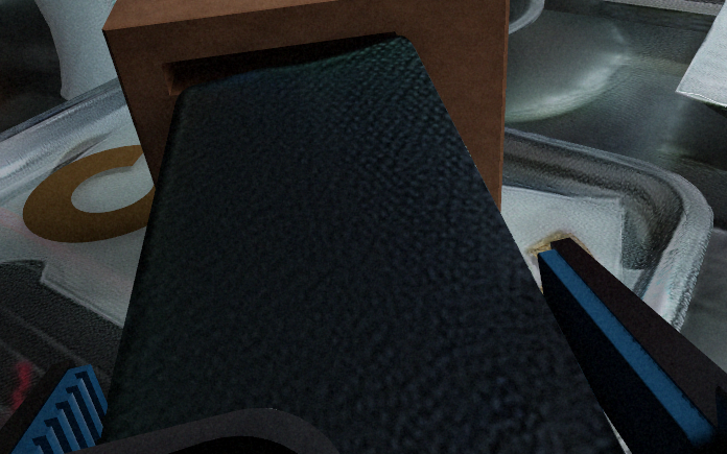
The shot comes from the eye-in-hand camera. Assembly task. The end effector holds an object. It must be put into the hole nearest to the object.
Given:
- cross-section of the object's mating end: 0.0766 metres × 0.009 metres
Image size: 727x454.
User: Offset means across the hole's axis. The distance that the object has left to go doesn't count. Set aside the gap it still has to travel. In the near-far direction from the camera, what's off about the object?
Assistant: It's too near the camera.

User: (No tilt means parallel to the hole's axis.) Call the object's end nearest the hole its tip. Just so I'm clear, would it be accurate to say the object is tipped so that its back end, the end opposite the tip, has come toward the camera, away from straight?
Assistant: No

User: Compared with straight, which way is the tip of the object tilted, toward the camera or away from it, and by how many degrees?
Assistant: Toward the camera, 2°

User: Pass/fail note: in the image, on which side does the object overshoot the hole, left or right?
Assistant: Right

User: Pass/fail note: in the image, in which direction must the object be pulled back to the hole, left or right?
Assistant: Left

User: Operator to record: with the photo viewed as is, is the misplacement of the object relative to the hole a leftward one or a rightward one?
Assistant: Rightward

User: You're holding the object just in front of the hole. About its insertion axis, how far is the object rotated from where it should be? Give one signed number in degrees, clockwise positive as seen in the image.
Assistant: -7°

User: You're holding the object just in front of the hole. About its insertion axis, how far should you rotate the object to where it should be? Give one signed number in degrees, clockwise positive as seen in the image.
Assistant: +7°

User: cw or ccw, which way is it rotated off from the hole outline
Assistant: ccw
